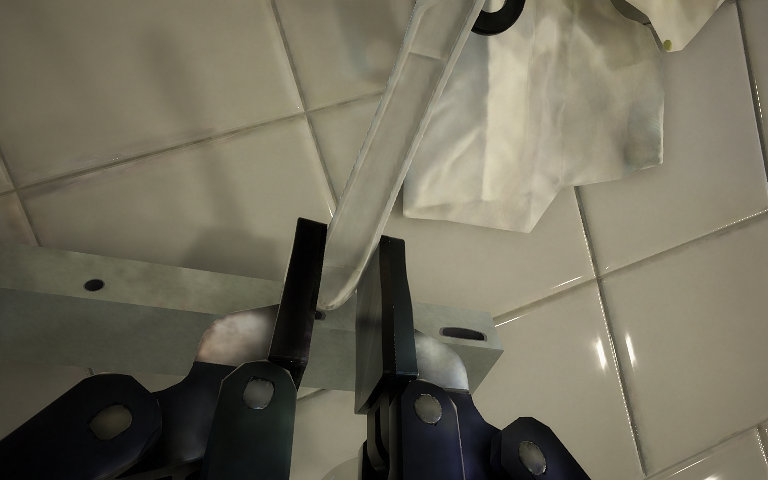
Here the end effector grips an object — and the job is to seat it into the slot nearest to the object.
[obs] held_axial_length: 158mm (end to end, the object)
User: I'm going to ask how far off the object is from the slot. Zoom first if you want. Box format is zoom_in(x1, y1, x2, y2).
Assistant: zoom_in(200, 140, 410, 350)
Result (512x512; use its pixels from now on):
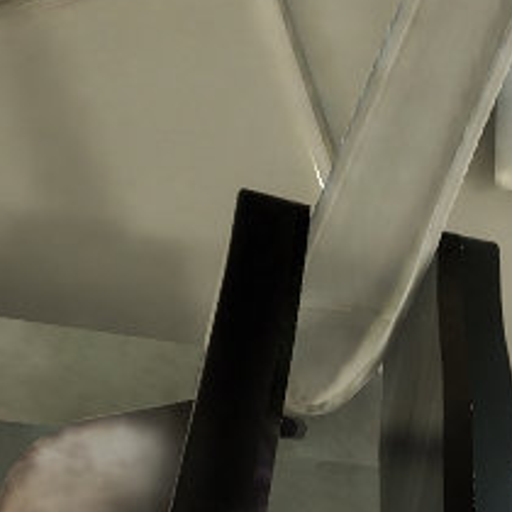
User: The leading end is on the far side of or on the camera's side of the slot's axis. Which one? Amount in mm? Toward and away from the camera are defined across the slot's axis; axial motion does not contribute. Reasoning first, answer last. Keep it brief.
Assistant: Leading end at [306, 409], slot at [236, 418]
Gap along the axis ≈ 2.7 mm
Pushed straight in, it lands at [301, 423]
Its miss has a component of 10.2 px away from the camera
Scale that way ≈ 6.17 px/mm
Offset = 10.2 / 6.17 = 1.7 mm
So: Far side, 1.7 mm
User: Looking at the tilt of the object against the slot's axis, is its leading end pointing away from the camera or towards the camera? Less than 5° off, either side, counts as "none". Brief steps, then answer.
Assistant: Leading end at [306, 409]
50 mm back along its center line: [414, 137]
If it were straight, that would be at [411, 53]
The difference has a component of 65.8 px towards the camera
At about 5.39 px/mm, that's 65.8 / 5.39 = 12.2 mm
Its tail end leans asin(12.2 / 50) = 14° that way, so its leading end points away from the camera
So: Away
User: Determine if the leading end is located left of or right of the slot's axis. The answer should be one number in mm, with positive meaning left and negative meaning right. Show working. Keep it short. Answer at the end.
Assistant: Leading end at [306, 409], slot at [236, 418]
Gap along the axis ≈ 2.7 mm
Pushed straight in, it lands at [301, 423]
Its miss has a component of 64.6 px right
Scale that way ≈ 8.22 px/mm
Offset = 64.6 / 8.22 = 7.9 mm
So: -7.9
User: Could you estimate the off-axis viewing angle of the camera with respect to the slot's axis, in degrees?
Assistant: 42°
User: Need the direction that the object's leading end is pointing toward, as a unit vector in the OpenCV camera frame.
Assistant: [-0.29, 0.59, 0.76]
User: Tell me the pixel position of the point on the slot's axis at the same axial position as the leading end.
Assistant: [240, 403]
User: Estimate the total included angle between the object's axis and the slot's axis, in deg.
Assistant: 14°
